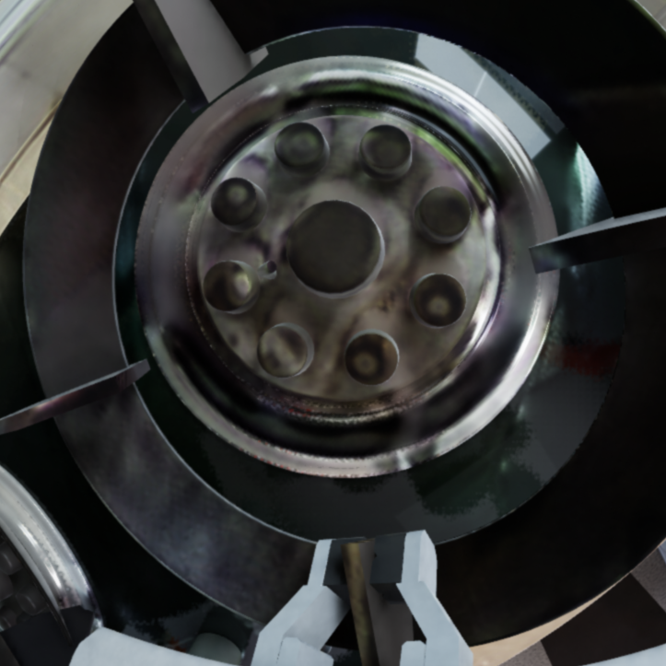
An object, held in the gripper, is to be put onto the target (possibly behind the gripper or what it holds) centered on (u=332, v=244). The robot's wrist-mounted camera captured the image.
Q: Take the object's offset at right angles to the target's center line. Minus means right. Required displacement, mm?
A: 7.1 mm
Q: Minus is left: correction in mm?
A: -7.1 mm
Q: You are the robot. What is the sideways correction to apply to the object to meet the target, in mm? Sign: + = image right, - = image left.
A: -7.1 mm
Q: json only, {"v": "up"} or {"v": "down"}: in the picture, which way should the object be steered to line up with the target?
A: {"v": "up"}
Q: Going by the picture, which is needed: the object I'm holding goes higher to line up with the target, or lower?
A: higher
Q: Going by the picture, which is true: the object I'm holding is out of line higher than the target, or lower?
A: lower
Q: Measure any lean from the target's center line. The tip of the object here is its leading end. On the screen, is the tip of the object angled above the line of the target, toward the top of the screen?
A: Yes
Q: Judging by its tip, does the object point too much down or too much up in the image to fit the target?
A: up
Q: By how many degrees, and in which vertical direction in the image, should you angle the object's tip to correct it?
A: 9° down
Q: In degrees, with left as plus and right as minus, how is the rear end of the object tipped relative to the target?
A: +13°
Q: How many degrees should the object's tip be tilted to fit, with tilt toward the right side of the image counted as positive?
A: -13°
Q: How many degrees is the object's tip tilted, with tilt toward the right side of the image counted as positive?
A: 13°
